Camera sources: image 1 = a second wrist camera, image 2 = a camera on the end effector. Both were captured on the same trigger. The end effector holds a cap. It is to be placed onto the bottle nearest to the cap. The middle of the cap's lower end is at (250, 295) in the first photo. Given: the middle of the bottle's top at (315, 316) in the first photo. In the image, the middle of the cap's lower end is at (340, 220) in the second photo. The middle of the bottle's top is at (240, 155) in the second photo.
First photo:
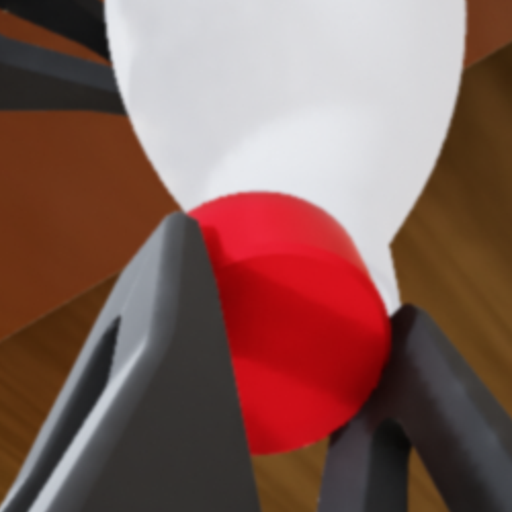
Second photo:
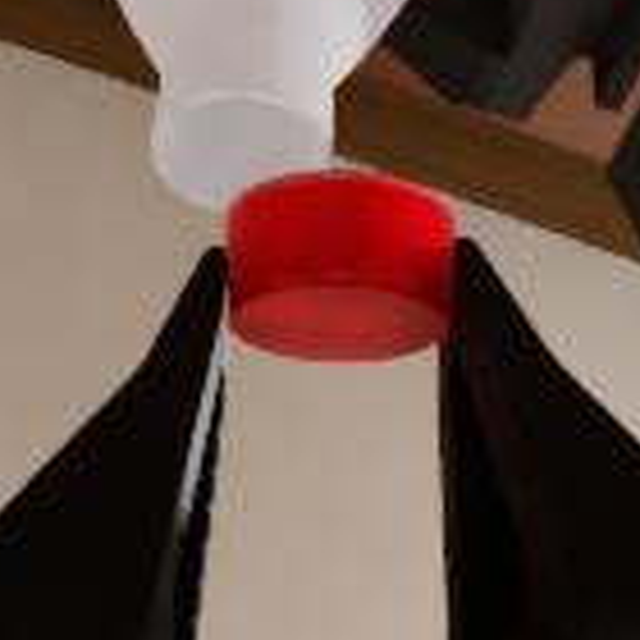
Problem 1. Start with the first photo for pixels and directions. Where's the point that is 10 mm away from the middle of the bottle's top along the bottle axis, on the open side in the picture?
(321, 366)
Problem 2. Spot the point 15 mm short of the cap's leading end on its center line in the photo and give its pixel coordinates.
(270, 357)
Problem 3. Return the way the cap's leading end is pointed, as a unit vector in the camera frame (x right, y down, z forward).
[-0.14, -0.44, 0.89]
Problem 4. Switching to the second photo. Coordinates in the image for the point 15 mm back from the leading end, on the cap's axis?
(337, 325)
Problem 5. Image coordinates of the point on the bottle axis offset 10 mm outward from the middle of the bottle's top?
(236, 211)
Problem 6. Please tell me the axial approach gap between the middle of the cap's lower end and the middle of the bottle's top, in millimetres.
7.1 mm
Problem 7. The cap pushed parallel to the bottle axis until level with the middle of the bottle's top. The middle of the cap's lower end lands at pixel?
(341, 181)
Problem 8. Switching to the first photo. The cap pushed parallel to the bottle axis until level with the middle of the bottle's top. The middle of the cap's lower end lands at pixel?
(248, 261)
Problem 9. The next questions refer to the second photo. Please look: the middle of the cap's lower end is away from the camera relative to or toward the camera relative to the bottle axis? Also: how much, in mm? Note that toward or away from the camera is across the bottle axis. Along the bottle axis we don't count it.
away, 4.3 mm
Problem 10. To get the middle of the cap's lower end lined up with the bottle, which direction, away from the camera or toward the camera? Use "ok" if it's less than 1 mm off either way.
toward
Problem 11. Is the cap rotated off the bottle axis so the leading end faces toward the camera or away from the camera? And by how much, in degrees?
toward, 15°
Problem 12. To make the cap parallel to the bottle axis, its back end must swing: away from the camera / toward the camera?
toward
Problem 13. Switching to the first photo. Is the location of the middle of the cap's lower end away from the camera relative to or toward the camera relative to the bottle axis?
toward
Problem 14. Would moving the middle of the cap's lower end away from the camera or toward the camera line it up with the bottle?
away
